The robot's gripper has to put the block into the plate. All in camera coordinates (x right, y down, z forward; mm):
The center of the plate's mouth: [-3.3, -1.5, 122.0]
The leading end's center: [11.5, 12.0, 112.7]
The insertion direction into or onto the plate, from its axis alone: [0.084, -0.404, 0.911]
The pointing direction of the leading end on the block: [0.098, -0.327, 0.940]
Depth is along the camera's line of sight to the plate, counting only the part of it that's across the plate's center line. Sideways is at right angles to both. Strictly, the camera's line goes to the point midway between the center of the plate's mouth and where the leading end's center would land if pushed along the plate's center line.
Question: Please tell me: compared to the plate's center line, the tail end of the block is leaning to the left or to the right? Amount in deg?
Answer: left, 1°
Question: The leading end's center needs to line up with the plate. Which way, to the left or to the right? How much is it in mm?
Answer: left, 16.6 mm
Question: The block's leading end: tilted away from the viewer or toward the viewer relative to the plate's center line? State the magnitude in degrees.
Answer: away, 5°
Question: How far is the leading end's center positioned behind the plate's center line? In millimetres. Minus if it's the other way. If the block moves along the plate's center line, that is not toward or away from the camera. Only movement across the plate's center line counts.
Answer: 7.1
